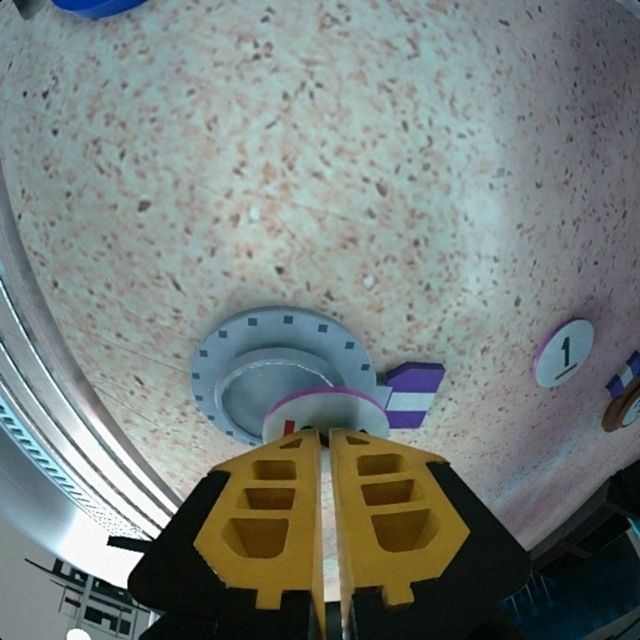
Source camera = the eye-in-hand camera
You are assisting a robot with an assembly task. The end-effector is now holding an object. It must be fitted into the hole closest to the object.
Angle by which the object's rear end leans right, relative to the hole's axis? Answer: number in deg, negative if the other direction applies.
-1
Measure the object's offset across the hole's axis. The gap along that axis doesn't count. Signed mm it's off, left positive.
-15.2 mm
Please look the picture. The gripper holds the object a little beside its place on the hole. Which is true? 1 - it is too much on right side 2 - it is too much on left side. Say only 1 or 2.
1
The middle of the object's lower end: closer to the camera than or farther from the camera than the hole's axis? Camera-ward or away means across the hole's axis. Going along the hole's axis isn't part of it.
Closer
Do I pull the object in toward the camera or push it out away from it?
Push it out away from the camera, 3.5 mm.
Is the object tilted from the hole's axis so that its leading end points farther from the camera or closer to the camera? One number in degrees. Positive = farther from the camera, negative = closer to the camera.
0
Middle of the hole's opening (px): [280, 410]
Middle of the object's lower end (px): [325, 431]
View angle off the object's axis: 50 degrees
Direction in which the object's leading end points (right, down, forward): [-0.04, -0.49, 0.87]
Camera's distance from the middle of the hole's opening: 11.3 cm
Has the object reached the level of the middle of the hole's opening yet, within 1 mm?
No
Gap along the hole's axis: 13.1 mm
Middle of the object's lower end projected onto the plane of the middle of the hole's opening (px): [323, 403]
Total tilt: 1 degree
